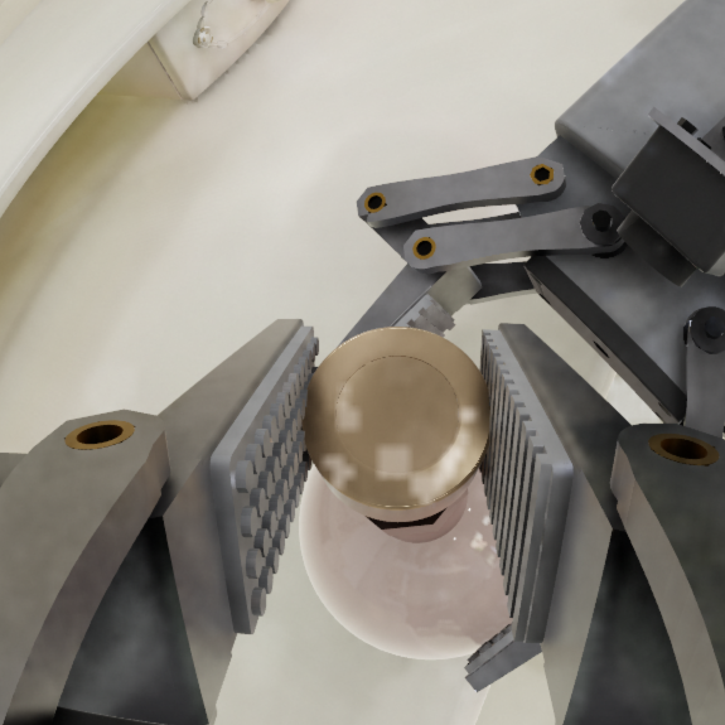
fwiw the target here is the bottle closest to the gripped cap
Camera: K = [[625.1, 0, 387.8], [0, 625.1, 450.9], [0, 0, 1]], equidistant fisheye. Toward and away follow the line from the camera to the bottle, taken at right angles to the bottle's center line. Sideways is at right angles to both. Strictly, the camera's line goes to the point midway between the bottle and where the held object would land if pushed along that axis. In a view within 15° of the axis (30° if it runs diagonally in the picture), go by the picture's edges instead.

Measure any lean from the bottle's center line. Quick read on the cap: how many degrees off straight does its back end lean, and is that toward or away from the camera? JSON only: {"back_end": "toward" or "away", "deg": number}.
{"back_end": "toward", "deg": 4}
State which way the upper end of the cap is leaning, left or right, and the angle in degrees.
Right, 6 degrees
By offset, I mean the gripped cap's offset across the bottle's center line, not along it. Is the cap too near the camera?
No
